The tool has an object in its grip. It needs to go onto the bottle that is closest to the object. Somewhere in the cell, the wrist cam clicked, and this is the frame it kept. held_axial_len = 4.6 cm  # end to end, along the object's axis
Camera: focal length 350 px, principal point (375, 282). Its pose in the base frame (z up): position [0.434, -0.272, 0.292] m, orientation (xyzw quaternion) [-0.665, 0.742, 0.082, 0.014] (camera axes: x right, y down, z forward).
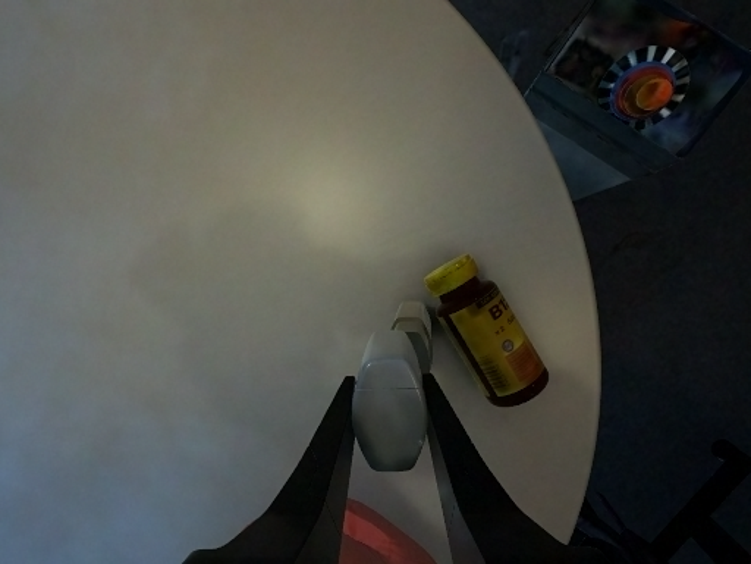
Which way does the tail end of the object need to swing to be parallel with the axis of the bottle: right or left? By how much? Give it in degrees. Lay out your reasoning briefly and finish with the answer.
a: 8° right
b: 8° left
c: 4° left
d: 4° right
Leading end at (390, 374)
30 mm back along its center line: (390, 399)
If it were straight, that would be at (384, 399)
The difference has a component of 5.5 px right
At about 2.37 px/mm, that's 5.5 / 2.37 = 2.3 mm
Its tail end leans asin(2.3 / 30) = 4° that way, so its leading end points left
Answer: c
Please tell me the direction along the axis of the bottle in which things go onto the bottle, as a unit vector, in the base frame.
[0.00, 0.00, -1.00]
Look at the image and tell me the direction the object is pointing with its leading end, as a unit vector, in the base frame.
[0.00, 0.08, -1.00]
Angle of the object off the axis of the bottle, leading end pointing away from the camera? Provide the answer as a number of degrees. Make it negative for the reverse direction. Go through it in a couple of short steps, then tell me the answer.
If it were straight, the object would be seen about 21° from end-on
It's seen about 20° from end-on
Its tail end leans 21 - 20 = 1° toward the camera, so its leading end points away from the camera
Answer: 1
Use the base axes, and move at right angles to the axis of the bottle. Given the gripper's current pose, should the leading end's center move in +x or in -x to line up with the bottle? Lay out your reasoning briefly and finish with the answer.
Move right ≈ 8.5 mm, along [-0.28, -0.96, 0.00]
Move away from the camera ≈ 1.4 mm, along [-0.96, 0.28, 0.00]
x: 8.5 × -0.28 + 1.4 × -0.96 = -3.7 mm
Answer: -x
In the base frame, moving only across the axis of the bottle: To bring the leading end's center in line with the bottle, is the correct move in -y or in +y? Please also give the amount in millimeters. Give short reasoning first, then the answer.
Move right ≈ 8.5 mm, along [-0.28, -0.96, 0.00]
Move away from the camera ≈ 1.4 mm, along [-0.96, 0.28, 0.00]
y: 8.5 × -0.96 + 1.4 × 0.28 = -7.8 mm
Answer: 7.8 mm -y
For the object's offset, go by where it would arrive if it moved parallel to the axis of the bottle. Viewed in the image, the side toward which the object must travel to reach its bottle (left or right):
Right
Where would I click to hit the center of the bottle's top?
(408, 367)
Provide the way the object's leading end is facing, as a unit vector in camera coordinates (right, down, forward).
[0.05, -0.10, 0.99]
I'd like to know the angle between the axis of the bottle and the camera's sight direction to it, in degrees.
20
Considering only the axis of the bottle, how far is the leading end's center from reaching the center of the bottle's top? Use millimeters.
19.5 mm
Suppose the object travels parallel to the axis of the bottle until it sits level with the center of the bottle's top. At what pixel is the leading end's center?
(393, 361)
